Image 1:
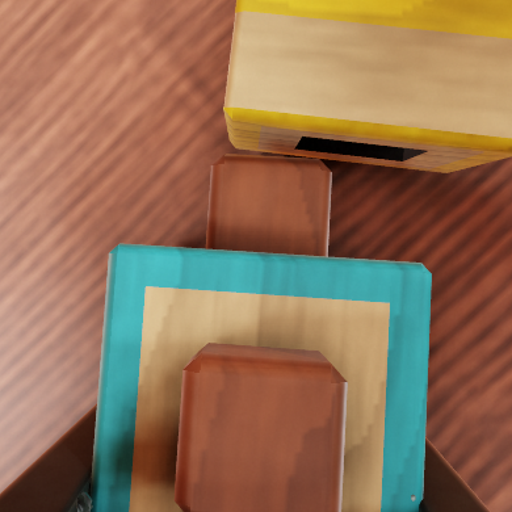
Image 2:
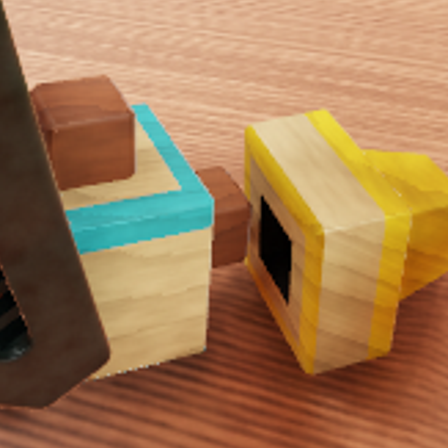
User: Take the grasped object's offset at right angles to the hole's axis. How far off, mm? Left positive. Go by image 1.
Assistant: 9.9 mm
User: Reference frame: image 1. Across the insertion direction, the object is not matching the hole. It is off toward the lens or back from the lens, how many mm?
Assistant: Toward the lens, 2.1 mm.
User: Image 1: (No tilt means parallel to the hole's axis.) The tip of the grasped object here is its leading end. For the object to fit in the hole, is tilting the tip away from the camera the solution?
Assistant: No
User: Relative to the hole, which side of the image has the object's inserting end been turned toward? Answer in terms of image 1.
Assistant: Left
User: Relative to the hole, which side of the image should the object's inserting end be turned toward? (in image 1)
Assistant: Right
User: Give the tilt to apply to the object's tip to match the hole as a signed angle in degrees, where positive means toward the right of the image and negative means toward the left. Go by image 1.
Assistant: +4°
